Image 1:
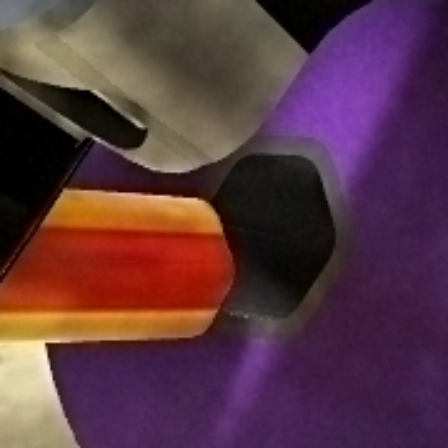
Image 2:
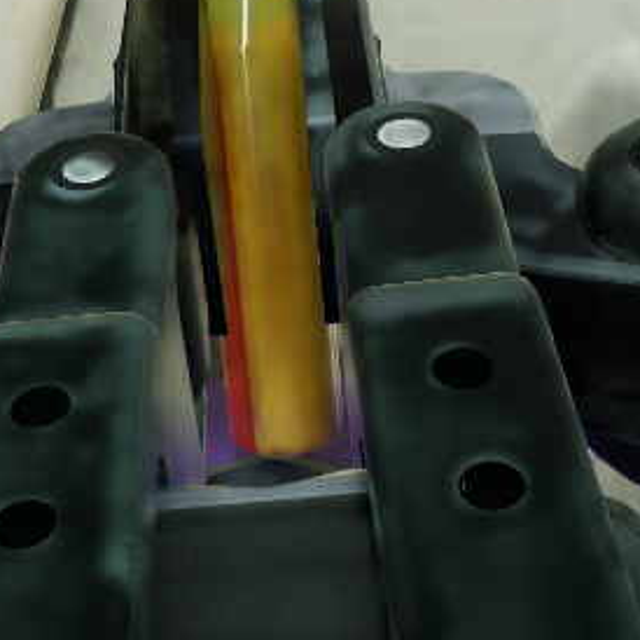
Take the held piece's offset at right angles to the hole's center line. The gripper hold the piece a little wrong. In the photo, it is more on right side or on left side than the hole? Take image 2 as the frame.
Right side
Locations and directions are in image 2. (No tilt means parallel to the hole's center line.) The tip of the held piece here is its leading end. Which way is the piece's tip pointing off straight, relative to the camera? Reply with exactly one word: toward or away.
toward
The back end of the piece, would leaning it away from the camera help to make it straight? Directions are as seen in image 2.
No
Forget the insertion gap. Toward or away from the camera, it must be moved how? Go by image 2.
Toward the camera
